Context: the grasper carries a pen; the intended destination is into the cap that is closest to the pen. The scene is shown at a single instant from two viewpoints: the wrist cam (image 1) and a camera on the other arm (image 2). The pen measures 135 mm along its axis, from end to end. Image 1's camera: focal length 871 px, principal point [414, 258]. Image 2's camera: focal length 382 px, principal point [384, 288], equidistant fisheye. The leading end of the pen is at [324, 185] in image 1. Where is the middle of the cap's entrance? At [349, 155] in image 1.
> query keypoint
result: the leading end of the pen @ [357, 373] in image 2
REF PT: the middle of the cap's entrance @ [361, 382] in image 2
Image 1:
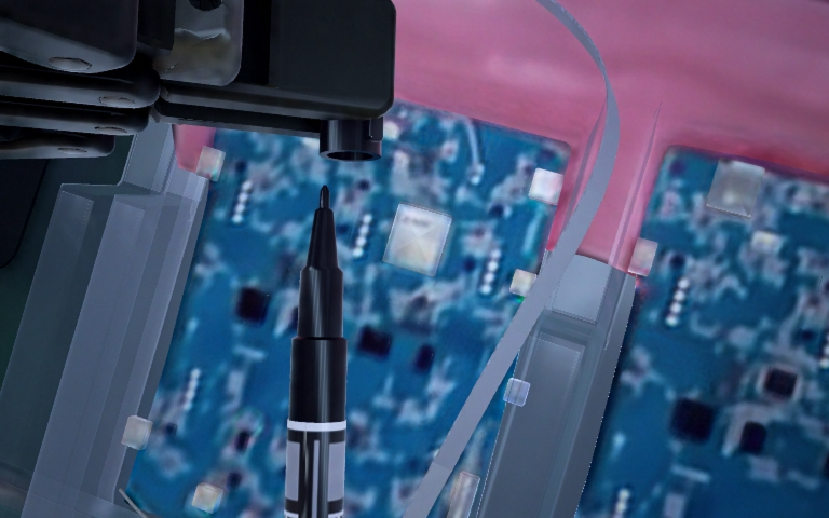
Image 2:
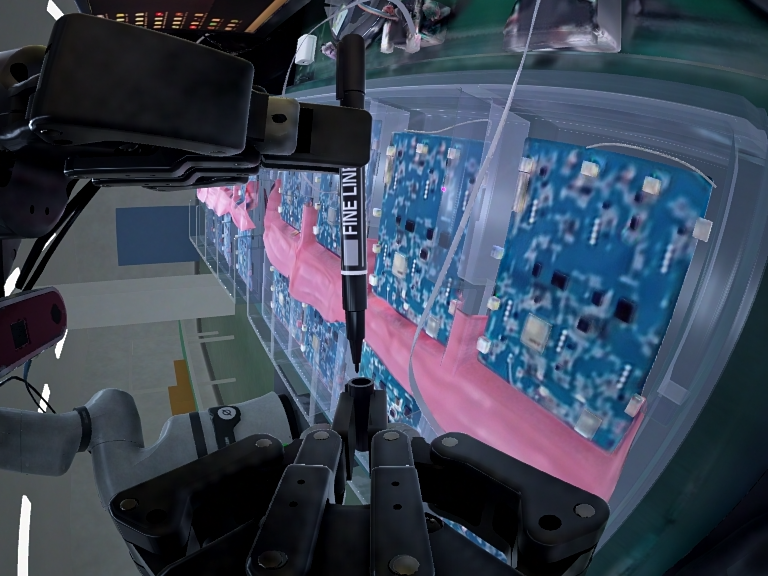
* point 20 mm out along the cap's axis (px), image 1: [345, 268]
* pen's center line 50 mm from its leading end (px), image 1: [314, 479]
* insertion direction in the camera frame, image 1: [0.03, -1.00, 0.08]
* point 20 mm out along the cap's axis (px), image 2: [359, 336]
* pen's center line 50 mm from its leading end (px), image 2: [353, 246]
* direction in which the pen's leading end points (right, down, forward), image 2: [0.01, 0.99, 0.15]
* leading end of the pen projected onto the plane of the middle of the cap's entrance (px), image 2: [357, 386]
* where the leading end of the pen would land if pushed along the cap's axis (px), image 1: [326, 151]
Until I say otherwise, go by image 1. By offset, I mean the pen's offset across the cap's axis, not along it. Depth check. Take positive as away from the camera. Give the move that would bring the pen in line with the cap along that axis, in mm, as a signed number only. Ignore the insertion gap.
+2.3
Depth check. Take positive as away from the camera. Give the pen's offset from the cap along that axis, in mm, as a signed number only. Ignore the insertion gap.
-2.3
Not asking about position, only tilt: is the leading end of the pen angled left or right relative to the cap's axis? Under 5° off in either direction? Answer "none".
none
